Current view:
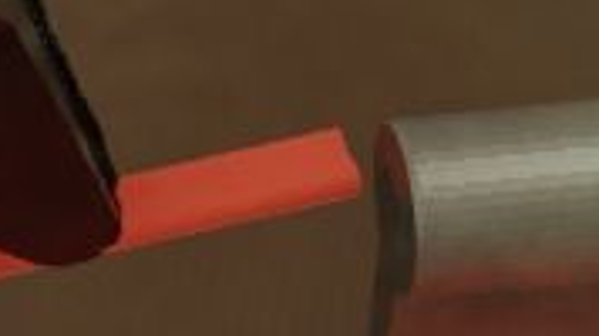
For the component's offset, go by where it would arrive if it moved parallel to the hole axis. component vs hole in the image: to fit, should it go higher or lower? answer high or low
low

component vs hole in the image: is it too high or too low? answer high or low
high

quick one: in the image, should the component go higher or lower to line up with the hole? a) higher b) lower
b

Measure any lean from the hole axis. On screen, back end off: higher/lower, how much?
Lower, 7°

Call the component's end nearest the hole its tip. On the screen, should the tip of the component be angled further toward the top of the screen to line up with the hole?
No

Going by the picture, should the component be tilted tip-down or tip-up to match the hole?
tip-down
